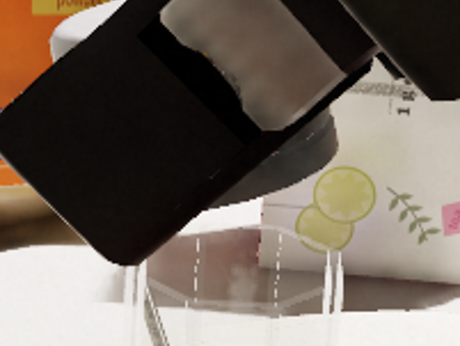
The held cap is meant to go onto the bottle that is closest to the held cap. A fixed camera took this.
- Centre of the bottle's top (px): [236, 261]
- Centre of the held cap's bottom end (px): [212, 167]
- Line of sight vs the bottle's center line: 67°
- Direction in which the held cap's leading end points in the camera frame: [0.13, 0.93, 0.35]
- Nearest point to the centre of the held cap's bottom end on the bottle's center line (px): [240, 202]
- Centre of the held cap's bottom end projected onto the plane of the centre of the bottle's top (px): [208, 223]

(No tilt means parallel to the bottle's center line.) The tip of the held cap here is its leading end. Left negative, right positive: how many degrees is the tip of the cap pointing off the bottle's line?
15°

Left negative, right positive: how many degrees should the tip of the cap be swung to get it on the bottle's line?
-15°

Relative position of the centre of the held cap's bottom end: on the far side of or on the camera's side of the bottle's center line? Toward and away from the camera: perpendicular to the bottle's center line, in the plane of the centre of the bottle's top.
Far side

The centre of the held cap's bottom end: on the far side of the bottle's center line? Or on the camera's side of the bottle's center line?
Far side
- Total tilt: 15°
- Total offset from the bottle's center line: 12.5 mm
